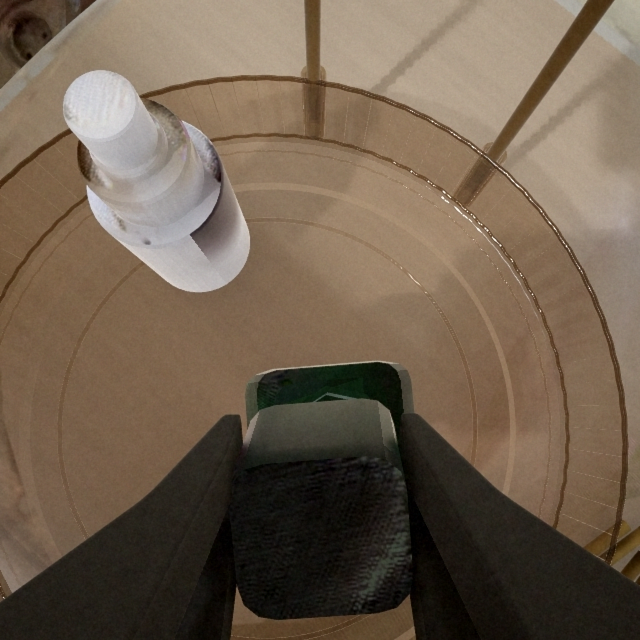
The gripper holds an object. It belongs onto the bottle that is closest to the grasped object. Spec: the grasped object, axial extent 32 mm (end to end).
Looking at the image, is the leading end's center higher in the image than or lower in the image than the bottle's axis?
Lower
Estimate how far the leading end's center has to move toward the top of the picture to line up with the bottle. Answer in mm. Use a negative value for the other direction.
6
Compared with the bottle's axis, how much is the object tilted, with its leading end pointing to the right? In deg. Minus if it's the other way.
1
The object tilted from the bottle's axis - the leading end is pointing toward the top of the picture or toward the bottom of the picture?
Up
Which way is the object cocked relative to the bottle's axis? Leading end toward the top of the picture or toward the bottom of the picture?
Up
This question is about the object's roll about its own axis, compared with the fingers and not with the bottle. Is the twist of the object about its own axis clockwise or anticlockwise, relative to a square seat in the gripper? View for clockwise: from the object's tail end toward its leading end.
Anticlockwise
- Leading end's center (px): (324, 469)
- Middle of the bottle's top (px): (336, 439)
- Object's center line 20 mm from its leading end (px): (322, 508)
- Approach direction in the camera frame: [0.00, 0.14, 0.99]
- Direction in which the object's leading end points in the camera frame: [0.02, -0.11, 0.99]
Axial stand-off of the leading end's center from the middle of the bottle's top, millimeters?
Can't tell exactly when looking along the axis: probably 2 to 17 mm. A look from the side would settle it.
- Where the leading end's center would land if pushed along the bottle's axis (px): (324, 466)
